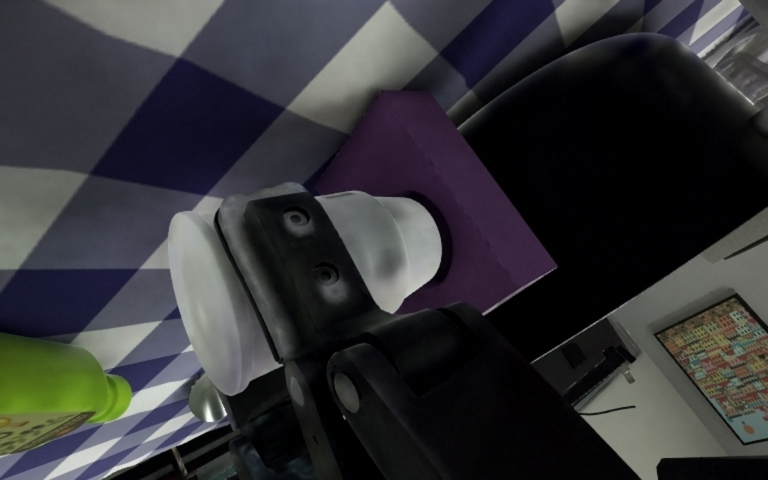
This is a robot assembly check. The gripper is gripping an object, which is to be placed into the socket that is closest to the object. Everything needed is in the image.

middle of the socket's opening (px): (408, 242)
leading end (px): (413, 239)
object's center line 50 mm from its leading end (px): (276, 281)
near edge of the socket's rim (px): (449, 229)
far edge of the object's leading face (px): (389, 247)
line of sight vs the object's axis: 50 degrees
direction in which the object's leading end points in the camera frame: [0.77, -0.23, 0.60]
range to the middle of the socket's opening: 17.1 cm
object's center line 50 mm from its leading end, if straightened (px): (290, 278)
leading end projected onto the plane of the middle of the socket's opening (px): (429, 234)
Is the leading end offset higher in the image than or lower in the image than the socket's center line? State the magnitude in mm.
higher, 0.3 mm
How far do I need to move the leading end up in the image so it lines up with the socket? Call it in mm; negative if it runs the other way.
-0.3
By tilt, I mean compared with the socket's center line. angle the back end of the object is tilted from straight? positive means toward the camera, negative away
-8°
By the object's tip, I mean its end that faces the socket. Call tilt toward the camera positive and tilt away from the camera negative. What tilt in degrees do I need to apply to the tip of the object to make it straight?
-8°
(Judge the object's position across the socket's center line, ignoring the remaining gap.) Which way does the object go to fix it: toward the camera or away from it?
Away from the camera, 10.2 mm.
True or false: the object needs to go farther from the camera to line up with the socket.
True
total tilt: 8 degrees
